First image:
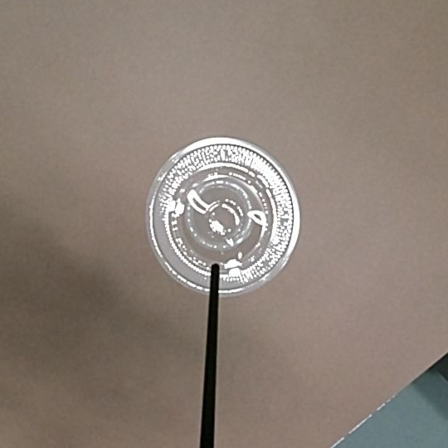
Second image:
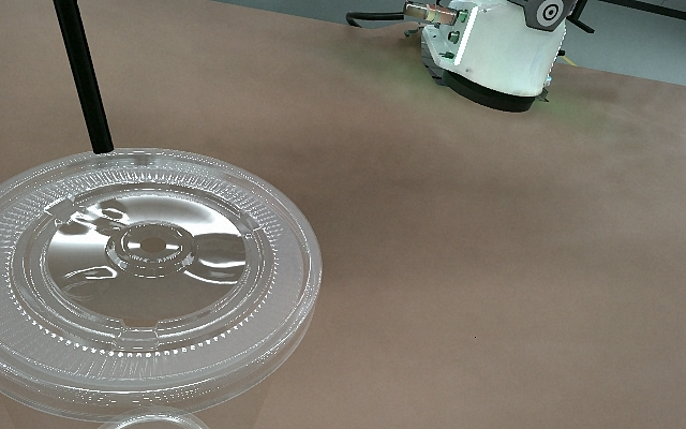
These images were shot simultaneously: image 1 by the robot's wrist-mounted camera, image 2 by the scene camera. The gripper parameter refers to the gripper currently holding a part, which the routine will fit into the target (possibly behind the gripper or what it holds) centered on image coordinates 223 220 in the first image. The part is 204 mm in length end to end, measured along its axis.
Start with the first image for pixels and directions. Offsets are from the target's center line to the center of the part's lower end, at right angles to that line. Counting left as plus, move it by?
-5.1 mm
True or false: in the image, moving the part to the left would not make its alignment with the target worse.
False
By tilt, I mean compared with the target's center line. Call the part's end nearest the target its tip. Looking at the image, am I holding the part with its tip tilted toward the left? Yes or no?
No
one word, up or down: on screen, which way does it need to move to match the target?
up
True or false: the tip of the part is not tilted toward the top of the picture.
False
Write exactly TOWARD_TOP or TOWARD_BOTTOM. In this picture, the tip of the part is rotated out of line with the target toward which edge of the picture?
TOWARD_TOP
